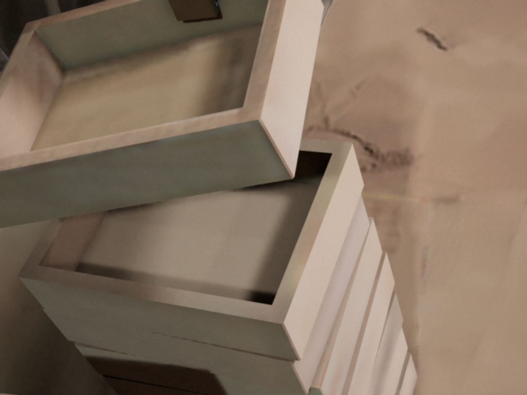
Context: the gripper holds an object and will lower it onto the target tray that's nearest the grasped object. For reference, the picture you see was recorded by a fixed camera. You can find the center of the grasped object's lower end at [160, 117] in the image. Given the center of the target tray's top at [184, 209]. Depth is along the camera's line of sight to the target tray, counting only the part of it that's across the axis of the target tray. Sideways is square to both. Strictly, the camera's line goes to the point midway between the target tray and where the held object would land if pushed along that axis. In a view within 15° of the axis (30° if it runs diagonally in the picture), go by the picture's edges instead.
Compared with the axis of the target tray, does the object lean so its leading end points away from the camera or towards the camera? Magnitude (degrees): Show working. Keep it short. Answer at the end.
If it were straight, the object would be seen about 51° from end-on
It's seen about 56° from end-on
Its top leans 56 - 51 = 5° away from the camera, so its leading end points towards the camera
So: towards, 5°

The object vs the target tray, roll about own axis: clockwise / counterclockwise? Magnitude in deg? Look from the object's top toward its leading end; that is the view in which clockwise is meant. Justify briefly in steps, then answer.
Across its leading end, its midline runs from [30, 144] to [310, 85]
Matched to the target tray, that would run from [42, 122] to [303, 110]
So it's rolled about 12° counterclockwise
So: counterclockwise, 12°

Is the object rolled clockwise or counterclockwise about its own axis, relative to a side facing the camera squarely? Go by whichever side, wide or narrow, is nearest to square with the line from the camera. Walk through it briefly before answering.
Across its leading end, its midline runs from [30, 144] to [310, 85]
Square to the camera, that would run from [24, 207] to [294, 28]
So it's rolled about 35° clockwise
So: clockwise
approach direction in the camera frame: [0.26, 0.63, 0.73]
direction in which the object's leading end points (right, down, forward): [0.39, 0.63, 0.67]
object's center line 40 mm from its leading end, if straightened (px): [133, 62]
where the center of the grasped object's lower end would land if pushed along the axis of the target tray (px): [202, 201]
